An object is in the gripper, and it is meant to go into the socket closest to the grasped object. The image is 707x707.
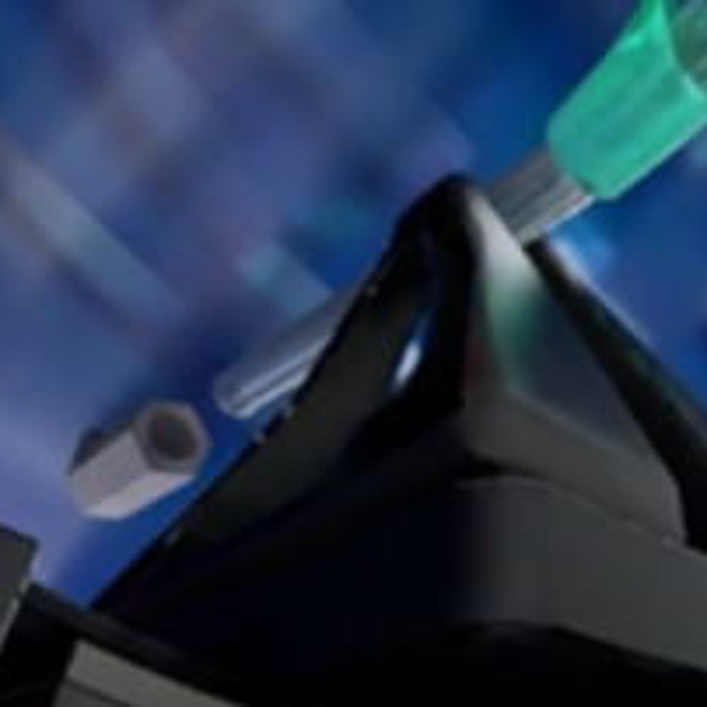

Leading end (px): [231, 397]
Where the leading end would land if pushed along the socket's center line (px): [186, 429]
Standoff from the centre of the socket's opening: 2.1 cm
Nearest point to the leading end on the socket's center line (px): [215, 406]
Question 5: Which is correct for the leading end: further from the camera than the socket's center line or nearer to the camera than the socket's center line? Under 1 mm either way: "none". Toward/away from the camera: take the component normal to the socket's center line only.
Further
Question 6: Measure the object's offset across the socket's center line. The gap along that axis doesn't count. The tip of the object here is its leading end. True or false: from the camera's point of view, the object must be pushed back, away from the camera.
False
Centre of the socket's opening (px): [171, 437]
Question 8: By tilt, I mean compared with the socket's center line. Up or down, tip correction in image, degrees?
Down 2°
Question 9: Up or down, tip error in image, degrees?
Up 2°
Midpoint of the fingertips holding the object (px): [468, 225]
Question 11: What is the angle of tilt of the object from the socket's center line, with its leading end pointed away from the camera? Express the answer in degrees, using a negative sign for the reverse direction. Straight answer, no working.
+2
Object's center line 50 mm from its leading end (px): [374, 301]
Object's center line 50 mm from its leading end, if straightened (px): [375, 290]
